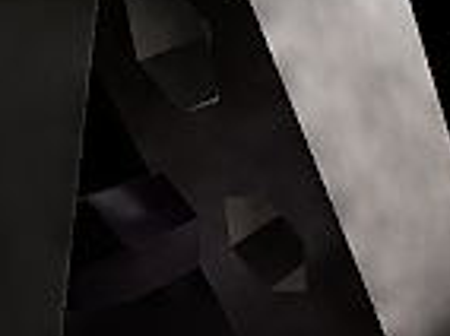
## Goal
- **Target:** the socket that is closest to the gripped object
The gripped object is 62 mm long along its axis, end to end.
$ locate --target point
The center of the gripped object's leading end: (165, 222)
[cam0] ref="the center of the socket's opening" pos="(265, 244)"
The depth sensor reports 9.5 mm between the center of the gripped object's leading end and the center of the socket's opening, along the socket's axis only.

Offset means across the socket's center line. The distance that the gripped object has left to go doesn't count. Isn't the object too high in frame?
Yes
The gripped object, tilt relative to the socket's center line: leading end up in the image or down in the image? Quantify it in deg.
Down, 4.9°
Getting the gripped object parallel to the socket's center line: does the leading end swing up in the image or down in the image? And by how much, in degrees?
Up, 4.9°
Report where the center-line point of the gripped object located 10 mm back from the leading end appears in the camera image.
(85, 257)
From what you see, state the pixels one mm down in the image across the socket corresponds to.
8.5
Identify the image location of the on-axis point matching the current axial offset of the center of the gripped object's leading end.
(207, 285)
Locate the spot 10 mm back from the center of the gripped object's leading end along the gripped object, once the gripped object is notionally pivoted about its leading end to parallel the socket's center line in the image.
(87, 268)
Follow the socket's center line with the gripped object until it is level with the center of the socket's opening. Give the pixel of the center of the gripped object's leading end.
(227, 185)
